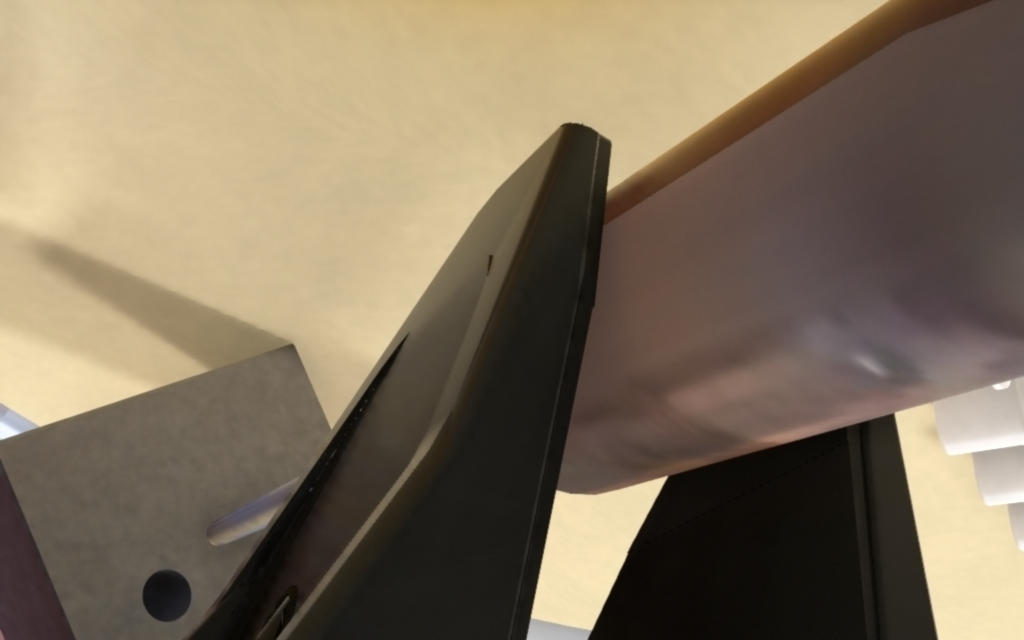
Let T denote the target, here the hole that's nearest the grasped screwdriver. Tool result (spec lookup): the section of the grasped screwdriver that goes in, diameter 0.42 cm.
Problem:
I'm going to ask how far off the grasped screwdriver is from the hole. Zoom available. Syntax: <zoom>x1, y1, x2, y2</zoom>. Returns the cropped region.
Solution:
<zoom>80, 350, 360, 630</zoom>
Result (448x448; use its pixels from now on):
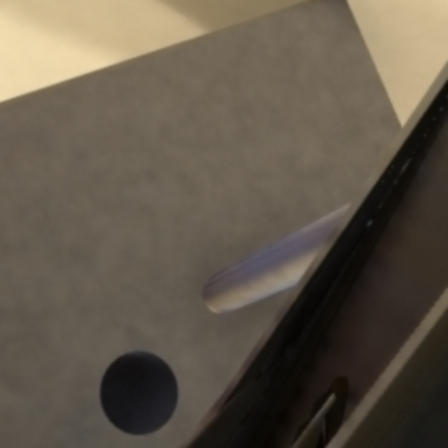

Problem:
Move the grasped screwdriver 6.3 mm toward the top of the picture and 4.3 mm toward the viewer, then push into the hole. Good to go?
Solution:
Not yet. That move goes the wrong way. Swing the grasped screwdriver's tail end 13.2° away from the viewer, pivoting on its leading end. Move the grasped screwdriver 6.3 mm toward the bottom of the picture and 4.3 mm toward the viewer. Then guide it straight in.

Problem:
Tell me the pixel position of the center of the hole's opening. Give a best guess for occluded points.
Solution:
(139, 392)

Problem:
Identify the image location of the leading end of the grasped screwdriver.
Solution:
(222, 293)

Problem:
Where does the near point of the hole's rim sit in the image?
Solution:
(102, 408)

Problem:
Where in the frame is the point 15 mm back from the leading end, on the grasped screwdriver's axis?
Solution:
(265, 273)

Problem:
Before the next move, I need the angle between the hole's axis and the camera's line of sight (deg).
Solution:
26.5

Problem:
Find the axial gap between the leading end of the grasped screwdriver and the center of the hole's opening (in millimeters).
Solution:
14.8

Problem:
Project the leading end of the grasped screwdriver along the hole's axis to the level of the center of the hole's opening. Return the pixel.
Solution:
(155, 321)
